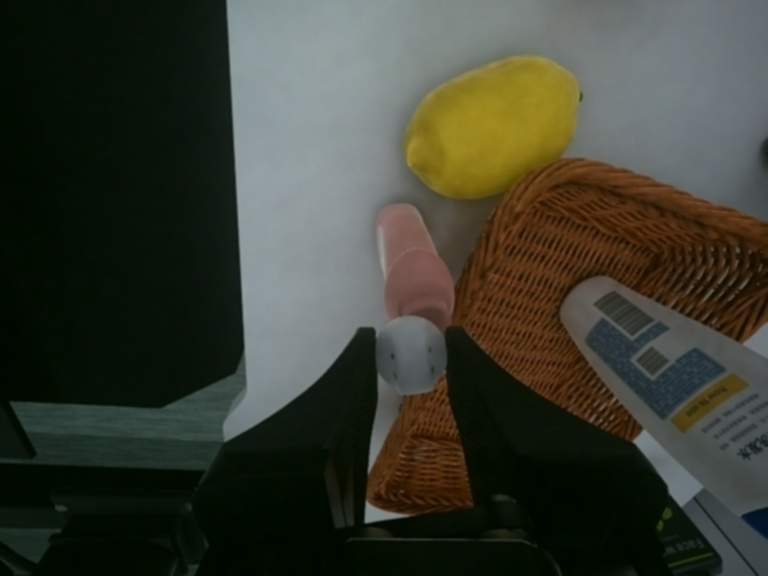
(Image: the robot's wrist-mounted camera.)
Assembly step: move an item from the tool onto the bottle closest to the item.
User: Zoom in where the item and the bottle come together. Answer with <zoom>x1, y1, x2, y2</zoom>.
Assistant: <zoom>350, 270, 490, 410</zoom>
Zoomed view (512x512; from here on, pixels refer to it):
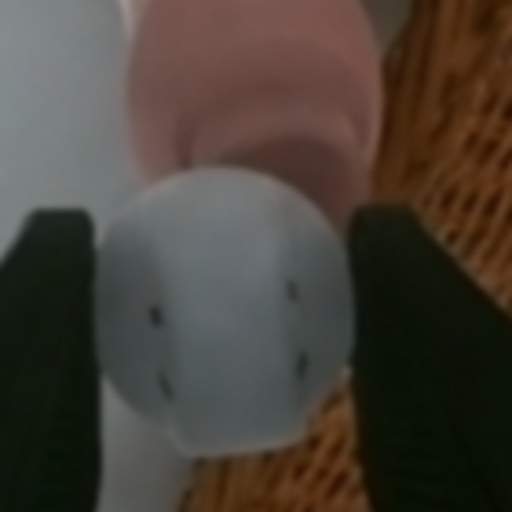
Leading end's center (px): [218, 296]
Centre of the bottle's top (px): [287, 196]
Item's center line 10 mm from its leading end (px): [225, 325]
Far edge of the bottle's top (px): [302, 261]
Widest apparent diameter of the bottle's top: 171 px
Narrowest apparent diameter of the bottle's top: 136 px
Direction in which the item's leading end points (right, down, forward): [0.01, -0.09, 1.00]
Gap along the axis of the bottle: 0.84 cm
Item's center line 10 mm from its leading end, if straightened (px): [232, 362]
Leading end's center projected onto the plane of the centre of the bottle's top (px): [208, 247]

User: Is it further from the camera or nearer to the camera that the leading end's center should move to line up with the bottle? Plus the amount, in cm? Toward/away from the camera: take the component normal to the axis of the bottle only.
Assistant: 0.42 cm nearer

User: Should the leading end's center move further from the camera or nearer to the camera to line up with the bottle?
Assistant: Nearer

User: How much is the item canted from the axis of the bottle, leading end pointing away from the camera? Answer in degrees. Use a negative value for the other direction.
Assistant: 24.3

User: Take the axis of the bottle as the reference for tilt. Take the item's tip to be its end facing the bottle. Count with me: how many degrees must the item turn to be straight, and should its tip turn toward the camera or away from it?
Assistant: 24.3 degrees, toward the camera.
